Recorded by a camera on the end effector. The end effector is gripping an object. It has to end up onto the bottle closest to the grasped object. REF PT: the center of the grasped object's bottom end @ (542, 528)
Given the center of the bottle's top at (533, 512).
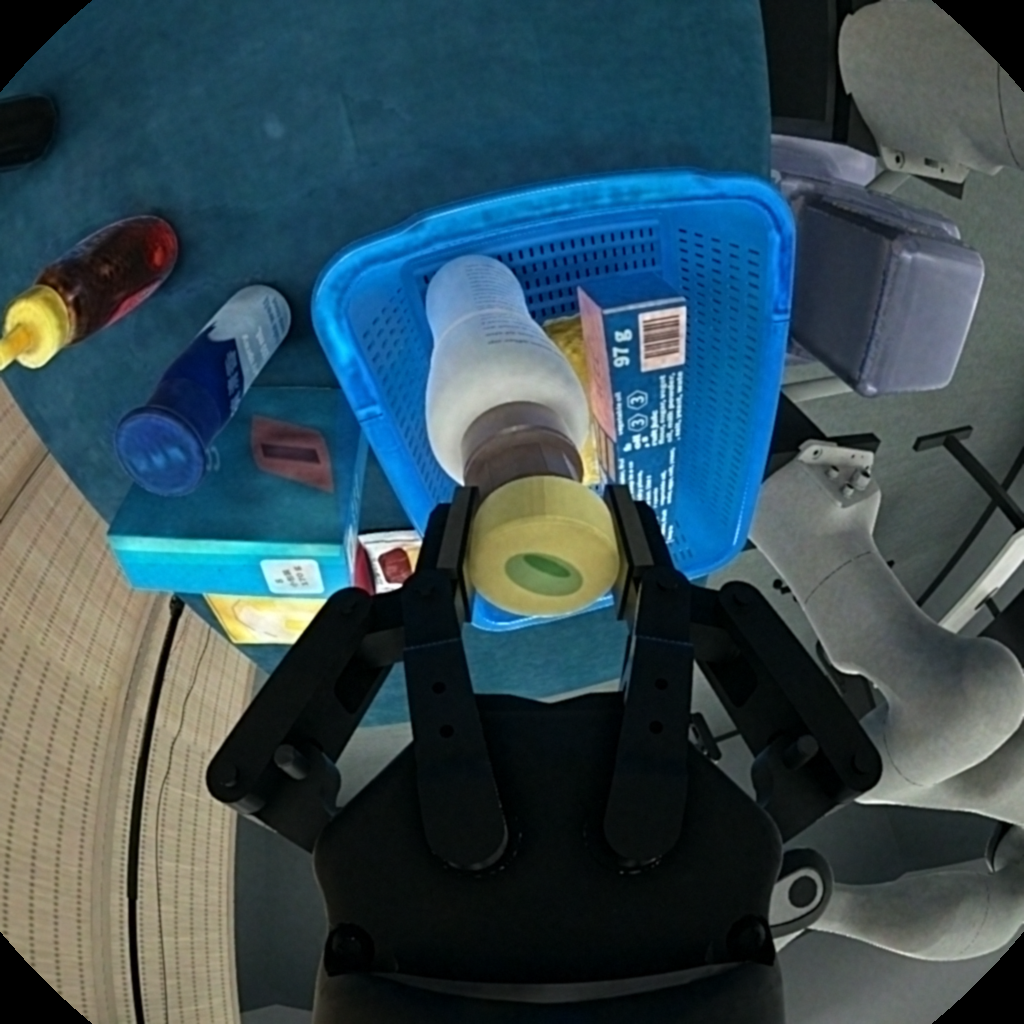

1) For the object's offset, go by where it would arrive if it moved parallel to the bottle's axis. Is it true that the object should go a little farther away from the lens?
Yes

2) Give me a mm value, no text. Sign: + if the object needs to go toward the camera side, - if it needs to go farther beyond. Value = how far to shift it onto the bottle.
-5.6

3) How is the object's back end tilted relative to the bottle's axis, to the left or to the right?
Left

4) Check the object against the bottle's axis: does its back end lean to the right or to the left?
Left

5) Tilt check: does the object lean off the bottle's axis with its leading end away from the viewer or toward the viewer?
Away

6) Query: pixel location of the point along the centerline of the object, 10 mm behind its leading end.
(543, 553)

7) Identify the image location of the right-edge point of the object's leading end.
(610, 517)

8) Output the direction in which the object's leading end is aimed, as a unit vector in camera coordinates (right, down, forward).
[0.02, -0.67, 0.75]

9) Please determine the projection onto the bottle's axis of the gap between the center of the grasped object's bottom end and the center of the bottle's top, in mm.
12.6

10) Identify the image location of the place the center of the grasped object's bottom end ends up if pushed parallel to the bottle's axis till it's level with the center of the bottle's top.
(534, 499)

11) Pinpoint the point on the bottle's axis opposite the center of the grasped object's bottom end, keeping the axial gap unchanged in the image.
(541, 541)
